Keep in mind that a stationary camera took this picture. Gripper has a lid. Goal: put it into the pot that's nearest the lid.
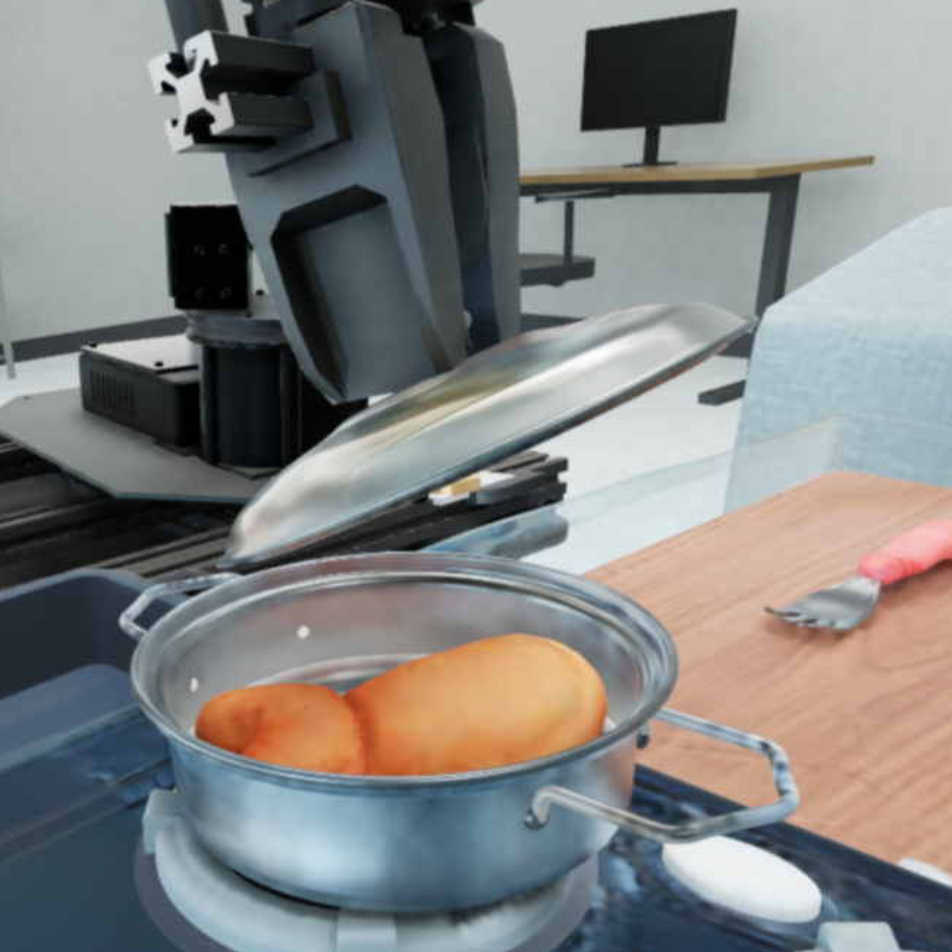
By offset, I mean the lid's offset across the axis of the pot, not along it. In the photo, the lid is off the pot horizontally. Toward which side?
The right side

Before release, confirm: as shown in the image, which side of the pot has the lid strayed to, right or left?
Right

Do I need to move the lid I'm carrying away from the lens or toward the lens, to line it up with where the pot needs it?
I need to move it away from the lens.

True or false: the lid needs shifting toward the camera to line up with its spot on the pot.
False

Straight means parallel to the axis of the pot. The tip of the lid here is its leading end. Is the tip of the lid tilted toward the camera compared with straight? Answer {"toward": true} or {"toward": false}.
{"toward": true}

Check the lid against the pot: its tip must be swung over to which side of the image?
Left

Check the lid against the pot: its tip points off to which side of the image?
Right

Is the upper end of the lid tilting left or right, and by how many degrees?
Left, 24 degrees
